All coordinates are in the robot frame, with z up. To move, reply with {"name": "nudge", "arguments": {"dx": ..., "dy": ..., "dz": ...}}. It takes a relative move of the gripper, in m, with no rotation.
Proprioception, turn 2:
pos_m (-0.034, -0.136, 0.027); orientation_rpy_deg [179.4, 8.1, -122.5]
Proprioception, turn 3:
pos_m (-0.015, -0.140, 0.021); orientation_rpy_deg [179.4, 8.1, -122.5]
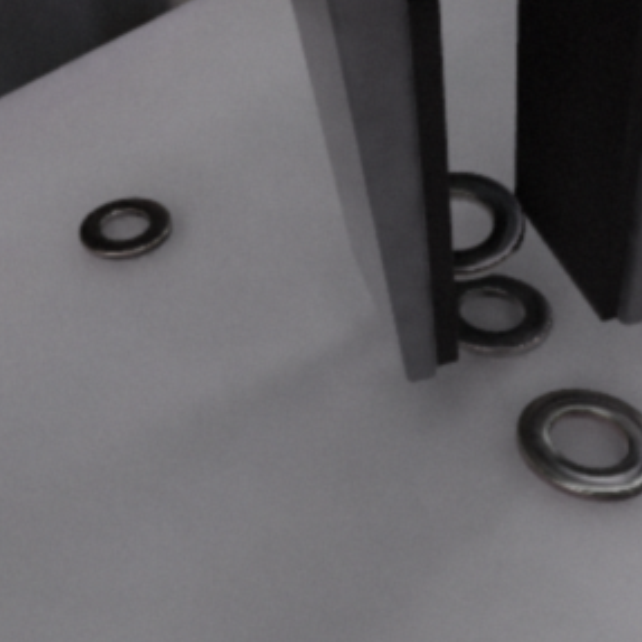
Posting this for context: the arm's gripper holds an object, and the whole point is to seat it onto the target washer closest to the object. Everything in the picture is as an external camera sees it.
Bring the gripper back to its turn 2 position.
{"name": "nudge", "arguments": {"dx": -0.019, "dy": 0.004, "dz": 0.006}}

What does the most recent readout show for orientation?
[179.4, 8.1, -122.5]
